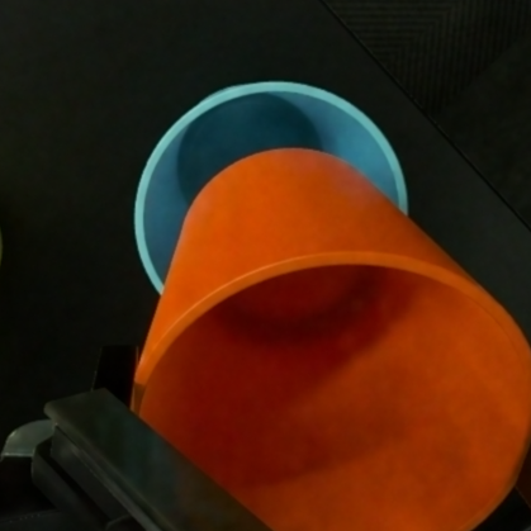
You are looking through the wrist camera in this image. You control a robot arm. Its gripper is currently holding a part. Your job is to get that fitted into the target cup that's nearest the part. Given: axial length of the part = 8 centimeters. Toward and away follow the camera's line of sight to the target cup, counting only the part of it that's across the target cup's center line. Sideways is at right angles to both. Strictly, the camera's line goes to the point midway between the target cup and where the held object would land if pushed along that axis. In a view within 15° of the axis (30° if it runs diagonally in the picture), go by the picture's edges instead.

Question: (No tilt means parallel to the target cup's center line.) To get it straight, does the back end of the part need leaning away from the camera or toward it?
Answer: Toward the camera
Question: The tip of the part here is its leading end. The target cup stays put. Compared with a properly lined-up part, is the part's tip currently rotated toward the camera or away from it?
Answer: The tip is rotated 8° toward the camera.
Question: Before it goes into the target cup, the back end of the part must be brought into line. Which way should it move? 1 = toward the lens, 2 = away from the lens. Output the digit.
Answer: 1
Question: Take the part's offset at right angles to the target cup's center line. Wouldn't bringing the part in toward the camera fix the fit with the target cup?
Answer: Yes
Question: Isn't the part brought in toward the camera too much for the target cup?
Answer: No
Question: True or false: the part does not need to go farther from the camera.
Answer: True
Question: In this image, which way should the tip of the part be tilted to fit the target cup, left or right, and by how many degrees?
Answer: Left, 4 degrees
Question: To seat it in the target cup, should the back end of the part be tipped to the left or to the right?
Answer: right
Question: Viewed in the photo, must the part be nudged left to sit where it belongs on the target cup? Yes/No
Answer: Yes
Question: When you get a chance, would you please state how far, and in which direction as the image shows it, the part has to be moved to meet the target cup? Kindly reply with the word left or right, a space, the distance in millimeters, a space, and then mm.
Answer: left 0.8 mm
